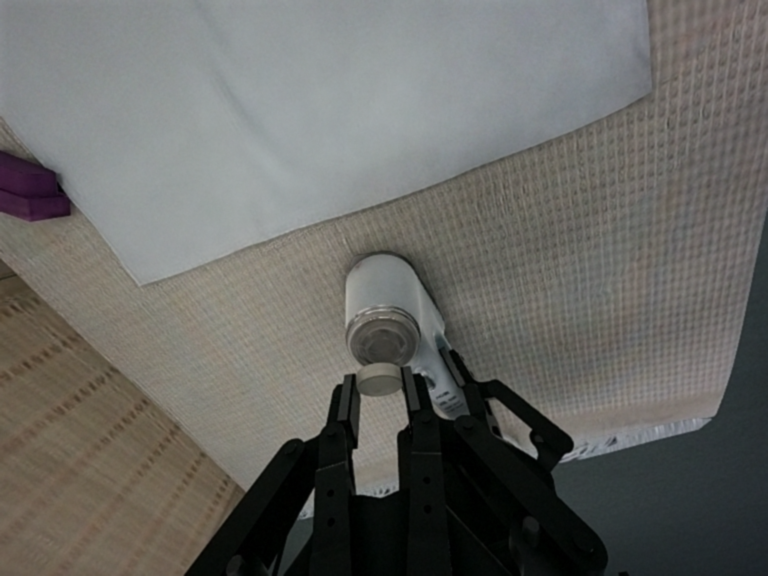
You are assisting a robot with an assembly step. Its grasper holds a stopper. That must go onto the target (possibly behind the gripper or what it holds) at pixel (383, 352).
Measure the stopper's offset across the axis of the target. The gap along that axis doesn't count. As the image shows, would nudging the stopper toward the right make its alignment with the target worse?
No

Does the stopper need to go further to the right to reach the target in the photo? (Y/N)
Y

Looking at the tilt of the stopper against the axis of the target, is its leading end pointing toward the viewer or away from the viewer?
toward

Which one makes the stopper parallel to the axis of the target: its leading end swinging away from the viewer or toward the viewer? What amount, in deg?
away, 19 degrees

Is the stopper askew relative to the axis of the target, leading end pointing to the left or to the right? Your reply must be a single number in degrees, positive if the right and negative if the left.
-6

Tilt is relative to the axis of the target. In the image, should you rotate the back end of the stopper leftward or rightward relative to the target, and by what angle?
Leftward, 6°

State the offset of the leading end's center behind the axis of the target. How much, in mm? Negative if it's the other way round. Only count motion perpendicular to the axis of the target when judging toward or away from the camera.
9
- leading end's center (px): (379, 374)
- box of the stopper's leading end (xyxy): [356, 362, 401, 385]
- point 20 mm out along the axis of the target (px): (383, 372)
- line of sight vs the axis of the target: 39 degrees
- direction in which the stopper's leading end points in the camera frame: [-0.10, -0.69, 0.72]
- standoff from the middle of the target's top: 13 mm
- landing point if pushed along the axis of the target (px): (379, 361)
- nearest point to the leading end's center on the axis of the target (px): (383, 364)
